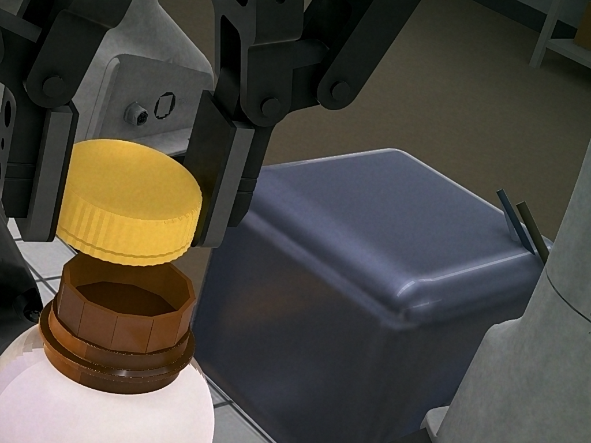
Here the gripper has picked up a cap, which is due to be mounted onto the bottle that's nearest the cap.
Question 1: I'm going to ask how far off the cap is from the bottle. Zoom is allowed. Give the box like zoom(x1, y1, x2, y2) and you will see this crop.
zoom(0, 140, 280, 420)
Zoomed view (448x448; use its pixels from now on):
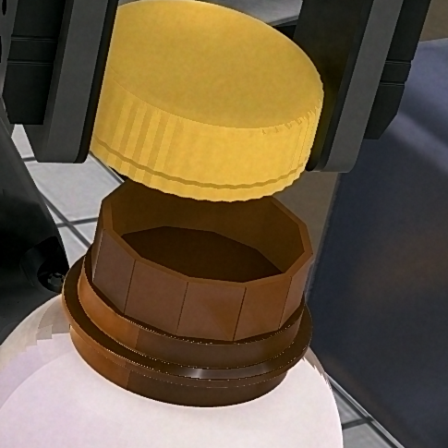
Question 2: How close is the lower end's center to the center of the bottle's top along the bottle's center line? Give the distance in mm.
9 mm
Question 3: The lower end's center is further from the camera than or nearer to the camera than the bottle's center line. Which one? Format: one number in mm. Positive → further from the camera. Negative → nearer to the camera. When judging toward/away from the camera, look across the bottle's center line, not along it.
15
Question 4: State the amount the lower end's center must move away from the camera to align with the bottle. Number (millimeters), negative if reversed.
-15
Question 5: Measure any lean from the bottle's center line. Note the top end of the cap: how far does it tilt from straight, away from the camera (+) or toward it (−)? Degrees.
-5.3°
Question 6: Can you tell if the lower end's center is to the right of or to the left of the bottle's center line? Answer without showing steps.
left
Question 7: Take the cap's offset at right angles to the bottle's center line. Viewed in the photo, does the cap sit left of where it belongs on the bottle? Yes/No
Yes
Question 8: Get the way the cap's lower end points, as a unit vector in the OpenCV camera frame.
[-0.31, 0.81, 0.50]
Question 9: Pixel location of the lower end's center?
x=189, y=128
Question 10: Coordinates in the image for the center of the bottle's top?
x=208, y=226
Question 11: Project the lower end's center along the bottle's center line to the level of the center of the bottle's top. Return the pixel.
x=179, y=174
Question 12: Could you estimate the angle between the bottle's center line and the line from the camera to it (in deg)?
59.9
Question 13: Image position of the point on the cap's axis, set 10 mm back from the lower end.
x=203, y=77
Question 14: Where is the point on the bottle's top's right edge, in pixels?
x=313, y=249
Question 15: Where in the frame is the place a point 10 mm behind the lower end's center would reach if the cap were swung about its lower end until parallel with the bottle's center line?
x=201, y=74
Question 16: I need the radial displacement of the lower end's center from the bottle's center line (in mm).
16
